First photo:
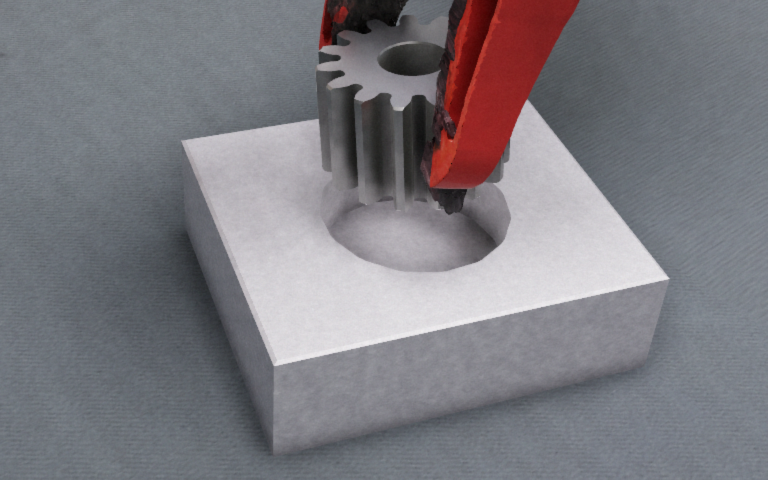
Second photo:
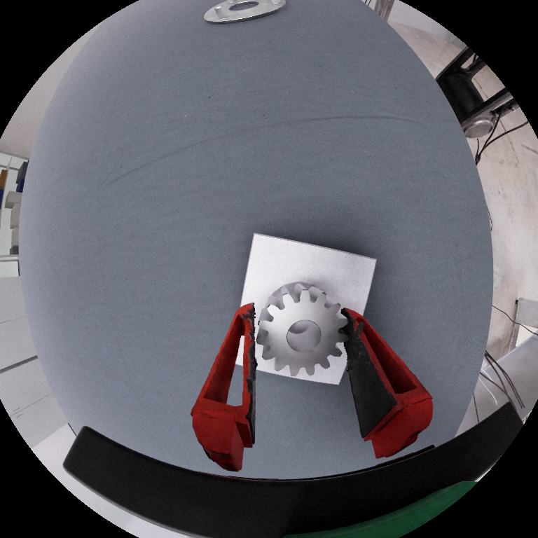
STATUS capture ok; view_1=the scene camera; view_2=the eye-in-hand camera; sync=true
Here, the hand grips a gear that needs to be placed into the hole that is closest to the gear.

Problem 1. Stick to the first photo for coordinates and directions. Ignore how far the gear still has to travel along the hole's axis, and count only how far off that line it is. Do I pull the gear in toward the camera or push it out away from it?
Push it out away from the camera, 2.1 mm.
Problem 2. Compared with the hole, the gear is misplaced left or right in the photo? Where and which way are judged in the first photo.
Left
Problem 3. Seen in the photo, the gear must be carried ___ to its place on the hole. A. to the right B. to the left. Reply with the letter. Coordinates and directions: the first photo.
A
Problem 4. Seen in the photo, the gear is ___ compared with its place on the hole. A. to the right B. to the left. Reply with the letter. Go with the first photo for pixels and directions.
B
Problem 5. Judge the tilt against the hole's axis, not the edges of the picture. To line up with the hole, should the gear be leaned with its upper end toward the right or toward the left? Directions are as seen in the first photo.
Its upper end should be leaned toward the right.
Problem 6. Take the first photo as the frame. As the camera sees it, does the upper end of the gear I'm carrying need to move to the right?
Yes
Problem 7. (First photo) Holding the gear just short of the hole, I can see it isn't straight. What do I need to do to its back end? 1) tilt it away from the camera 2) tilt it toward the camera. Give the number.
2
